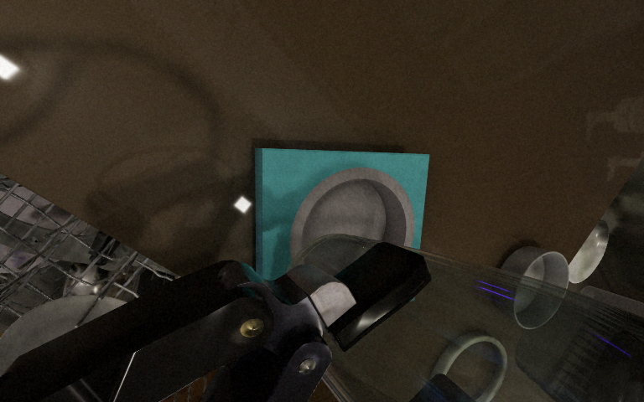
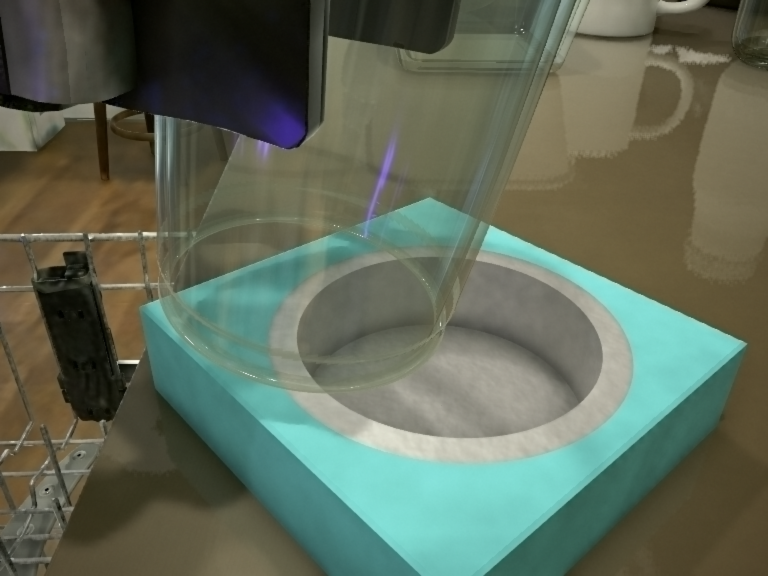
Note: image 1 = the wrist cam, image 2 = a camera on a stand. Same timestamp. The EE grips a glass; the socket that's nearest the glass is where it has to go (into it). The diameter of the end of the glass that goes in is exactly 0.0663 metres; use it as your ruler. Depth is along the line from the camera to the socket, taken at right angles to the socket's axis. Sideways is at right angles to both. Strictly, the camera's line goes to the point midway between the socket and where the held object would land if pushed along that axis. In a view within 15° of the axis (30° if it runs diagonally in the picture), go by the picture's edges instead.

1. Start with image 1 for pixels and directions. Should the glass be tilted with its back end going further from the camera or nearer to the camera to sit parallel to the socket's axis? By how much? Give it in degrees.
3° nearer

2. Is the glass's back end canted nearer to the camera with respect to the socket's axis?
No

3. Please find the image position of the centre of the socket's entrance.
[357, 237]

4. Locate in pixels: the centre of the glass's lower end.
[331, 289]

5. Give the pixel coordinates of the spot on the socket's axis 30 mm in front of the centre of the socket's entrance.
[386, 255]

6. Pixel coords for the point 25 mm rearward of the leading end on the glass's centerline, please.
[359, 307]

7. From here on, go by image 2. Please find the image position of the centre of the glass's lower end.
[306, 294]

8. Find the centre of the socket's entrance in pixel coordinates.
[448, 330]

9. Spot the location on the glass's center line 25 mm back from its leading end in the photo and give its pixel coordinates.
[325, 198]

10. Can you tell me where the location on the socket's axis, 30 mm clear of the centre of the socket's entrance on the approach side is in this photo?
[457, 216]

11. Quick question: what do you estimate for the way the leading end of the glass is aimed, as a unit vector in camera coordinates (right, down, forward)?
[-0.22, 0.80, 0.57]

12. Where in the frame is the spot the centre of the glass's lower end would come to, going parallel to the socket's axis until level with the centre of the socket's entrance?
[308, 332]

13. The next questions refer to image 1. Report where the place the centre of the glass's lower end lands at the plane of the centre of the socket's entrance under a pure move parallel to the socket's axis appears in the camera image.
[324, 281]

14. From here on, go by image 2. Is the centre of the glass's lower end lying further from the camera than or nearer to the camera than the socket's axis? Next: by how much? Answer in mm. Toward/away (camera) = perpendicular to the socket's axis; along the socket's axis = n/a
1.9 mm nearer
